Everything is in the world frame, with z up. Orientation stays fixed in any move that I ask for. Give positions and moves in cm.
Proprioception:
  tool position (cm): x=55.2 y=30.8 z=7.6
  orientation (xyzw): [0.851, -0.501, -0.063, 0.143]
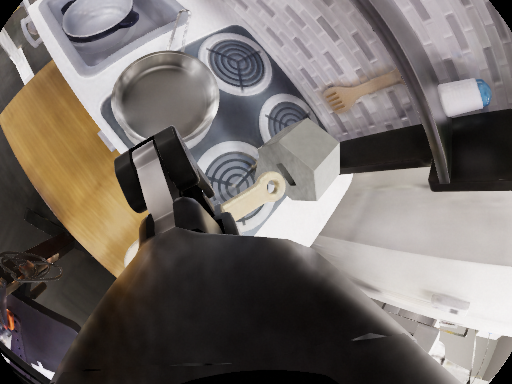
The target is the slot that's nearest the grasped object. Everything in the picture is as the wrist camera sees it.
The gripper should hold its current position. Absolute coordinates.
x=55.2 y=30.8 z=7.6
